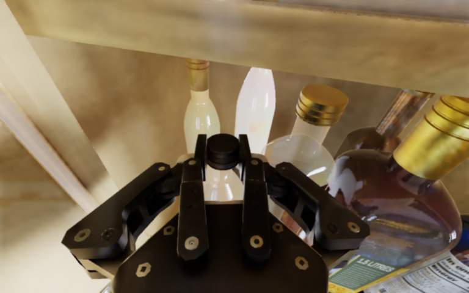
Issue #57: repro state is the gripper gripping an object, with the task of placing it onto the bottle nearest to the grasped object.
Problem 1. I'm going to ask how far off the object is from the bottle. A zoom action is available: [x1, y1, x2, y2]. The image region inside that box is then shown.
[170, 110, 270, 210]
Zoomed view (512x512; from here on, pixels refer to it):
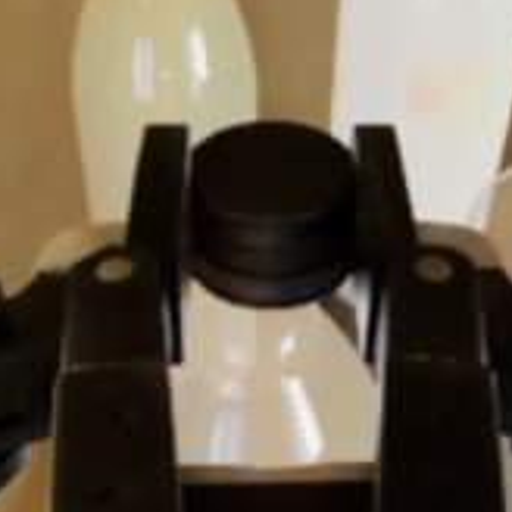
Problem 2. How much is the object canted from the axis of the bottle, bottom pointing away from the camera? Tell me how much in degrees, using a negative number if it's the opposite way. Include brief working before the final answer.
Bottom at (271, 253)
10 mm back along its center line: (271, 208)
If it were straight, that would be at (272, 212)
The difference has a component of 4.8 px away from the camera
At about 4.08 px/mm, that's 4.8 / 4.08 = 1.2 mm
Its upper end leans asin(1.2 / 10) = 7° that way, so its bottom points toward the camera
=> -7
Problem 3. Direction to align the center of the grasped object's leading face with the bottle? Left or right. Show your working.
Bottom at (271, 253), bottle at (251, 259)
Gap along the axis ≈ 3.6 mm
Pushed straight on, it lands at (270, 267)
Its miss has a component of 19.5 px right
Scale that way ≈ 5.59 px/mm
Offset = 19.5 / 5.59 = 3.5 mm
=> left
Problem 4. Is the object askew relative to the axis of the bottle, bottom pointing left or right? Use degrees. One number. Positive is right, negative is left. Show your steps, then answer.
Bottom at (271, 253)
10 mm back along its center line: (271, 208)
If it were straight, that would be at (272, 212)
The difference has a component of 0.7 px left
At about 5.9 px/mm, that's 0.7 / 5.9 = 0.1 mm
Its upper end leans asin(0.1 / 10) = 1° that way, so its bottom points right
=> 1
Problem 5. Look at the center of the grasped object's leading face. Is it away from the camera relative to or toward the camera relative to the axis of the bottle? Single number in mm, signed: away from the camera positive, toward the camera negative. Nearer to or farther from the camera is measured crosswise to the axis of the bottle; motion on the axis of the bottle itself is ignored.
-1.8
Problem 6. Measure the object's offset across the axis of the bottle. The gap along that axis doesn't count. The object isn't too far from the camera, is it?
No, it isn't.
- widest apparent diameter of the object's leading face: 169 px
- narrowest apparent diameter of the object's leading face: 108 px
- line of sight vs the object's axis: 50 deg
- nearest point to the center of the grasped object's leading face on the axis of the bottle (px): (251, 245)
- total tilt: 7 deg
